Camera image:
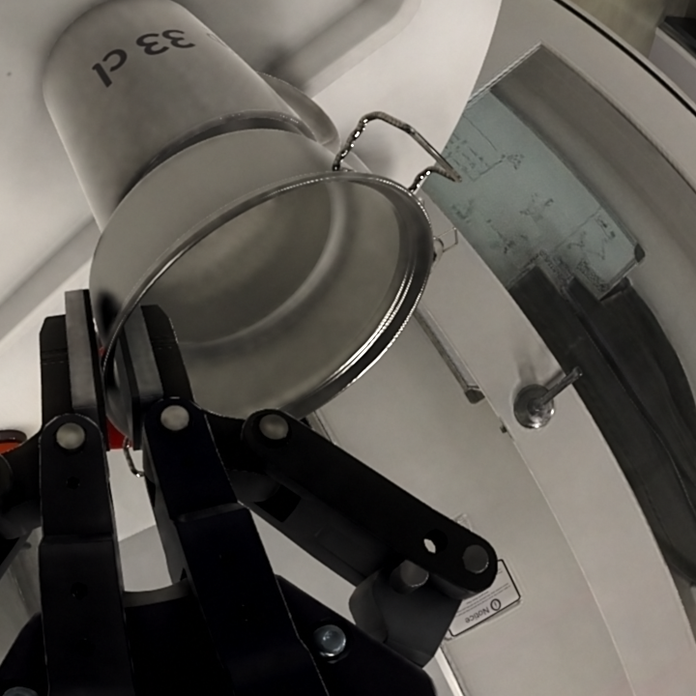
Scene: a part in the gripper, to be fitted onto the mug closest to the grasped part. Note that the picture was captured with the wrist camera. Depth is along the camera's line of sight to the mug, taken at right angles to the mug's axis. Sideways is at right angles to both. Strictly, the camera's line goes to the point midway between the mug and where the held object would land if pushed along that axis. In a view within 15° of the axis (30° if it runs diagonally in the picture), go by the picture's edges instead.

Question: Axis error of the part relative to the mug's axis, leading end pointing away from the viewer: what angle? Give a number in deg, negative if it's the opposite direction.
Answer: 12
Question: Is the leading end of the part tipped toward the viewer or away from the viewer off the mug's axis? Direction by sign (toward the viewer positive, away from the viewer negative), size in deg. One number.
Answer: -12
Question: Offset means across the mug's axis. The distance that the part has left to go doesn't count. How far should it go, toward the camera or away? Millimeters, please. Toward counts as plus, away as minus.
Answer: -5.2 mm
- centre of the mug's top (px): (222, 210)
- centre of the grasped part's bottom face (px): (226, 255)
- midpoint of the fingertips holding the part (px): (98, 315)
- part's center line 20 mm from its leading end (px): (256, 297)
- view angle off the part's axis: 47°
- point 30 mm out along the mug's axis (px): (265, 277)
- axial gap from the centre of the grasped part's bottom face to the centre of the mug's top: 19.2 mm
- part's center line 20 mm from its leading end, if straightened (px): (257, 305)
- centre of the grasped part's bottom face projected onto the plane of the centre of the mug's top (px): (200, 213)
